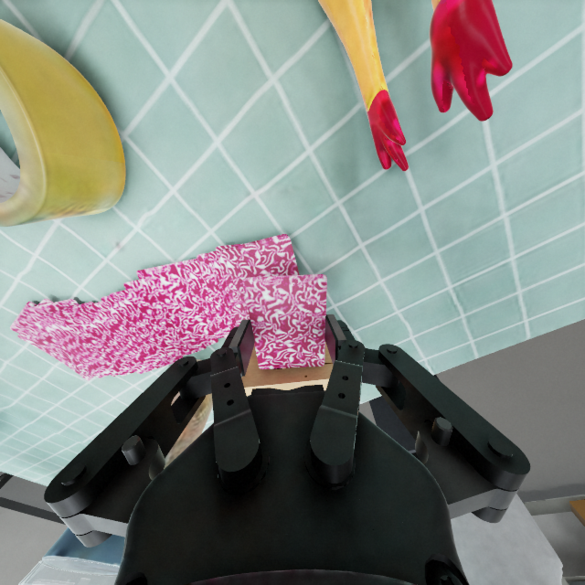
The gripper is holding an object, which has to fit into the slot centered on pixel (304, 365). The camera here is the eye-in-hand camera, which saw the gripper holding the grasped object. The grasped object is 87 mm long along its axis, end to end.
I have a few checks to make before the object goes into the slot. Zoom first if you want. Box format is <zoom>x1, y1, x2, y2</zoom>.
<zoom>190, 240, 360, 410</zoom>
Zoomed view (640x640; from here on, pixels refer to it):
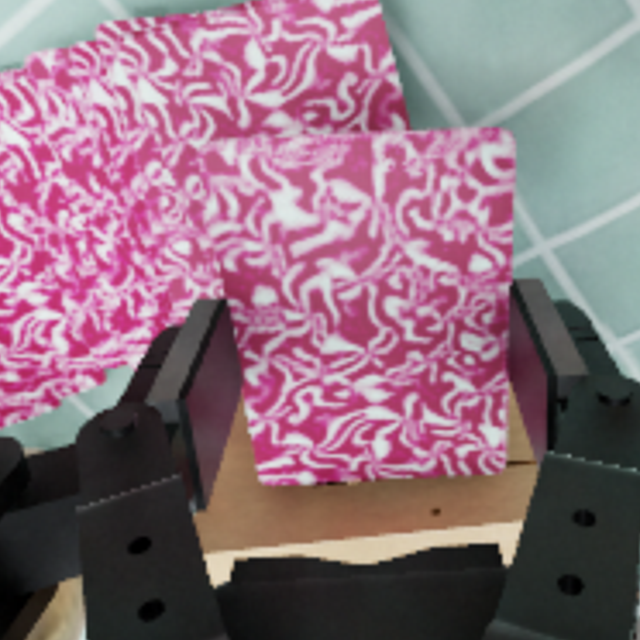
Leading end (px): (382, 479)
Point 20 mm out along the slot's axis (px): (423, 408)
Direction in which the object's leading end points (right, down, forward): [0.06, 0.88, 0.47]

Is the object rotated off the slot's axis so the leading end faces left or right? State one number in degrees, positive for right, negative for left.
-4
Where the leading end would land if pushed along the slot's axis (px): (384, 488)

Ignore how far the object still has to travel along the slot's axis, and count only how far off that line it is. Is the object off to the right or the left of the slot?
It's off to the left.

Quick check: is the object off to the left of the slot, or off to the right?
It's off to the left.
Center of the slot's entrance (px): (432, 469)
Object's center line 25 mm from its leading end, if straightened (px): (367, 399)

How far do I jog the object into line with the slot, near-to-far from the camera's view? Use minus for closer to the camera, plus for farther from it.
+2.9 mm

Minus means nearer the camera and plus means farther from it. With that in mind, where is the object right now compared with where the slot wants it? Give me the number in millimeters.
-2.9 mm
